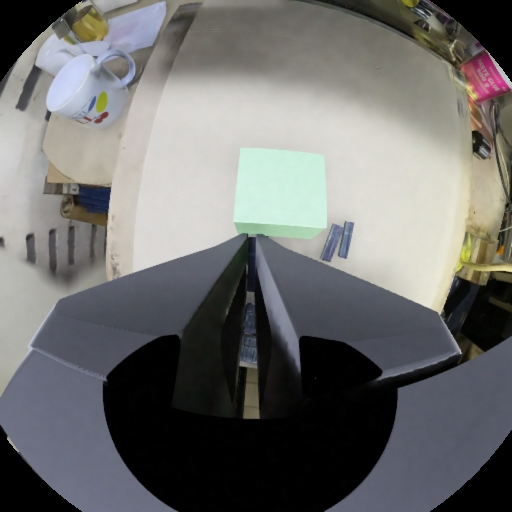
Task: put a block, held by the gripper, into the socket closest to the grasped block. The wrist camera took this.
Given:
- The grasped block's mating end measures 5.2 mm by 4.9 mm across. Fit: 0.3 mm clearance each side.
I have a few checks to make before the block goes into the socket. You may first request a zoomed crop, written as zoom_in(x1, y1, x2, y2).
zoom_in(180, 200, 280, 300)
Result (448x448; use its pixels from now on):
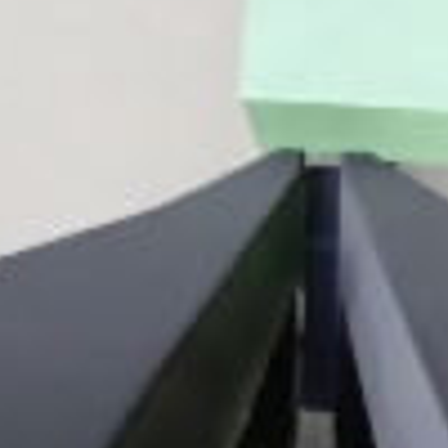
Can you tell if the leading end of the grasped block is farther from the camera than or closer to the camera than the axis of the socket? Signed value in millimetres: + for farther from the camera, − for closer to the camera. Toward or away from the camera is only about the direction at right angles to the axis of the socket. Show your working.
Leading end at [322, 170], socket at [326, 145]
Gap along the axis ≈ 3.2 mm
Pushed straight in, it lands at [324, 139]
Its miss has a component of 6.1 px closer to the camera
Scale that way ≈ 2.17 px/mm
Offset = 6.1 / 2.17 = 2.8 mm
Answer: -2.8
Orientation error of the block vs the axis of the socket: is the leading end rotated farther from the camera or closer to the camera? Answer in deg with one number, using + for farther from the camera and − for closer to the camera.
1
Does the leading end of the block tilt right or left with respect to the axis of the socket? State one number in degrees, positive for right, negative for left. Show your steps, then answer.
Leading end at [322, 170]
20 mm back along its center line: [331, 377]
If it were straight, that would be at [309, 376]
The difference has a component of 21.9 px right
At about 10.47 px/mm, that's 21.9 / 10.47 = 2.1 mm
Its rear end leans asin(2.1 / 20) = 6° that way, so its leading end points left
Answer: -6
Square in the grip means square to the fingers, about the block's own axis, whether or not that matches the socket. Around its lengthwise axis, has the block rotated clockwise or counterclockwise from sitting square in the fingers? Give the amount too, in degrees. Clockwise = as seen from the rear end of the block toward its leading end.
Can't tell exactly from this view: probably between 36° clockwise and 4° counterclockwise. I'd look again from closer, or from another side.
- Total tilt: 6°
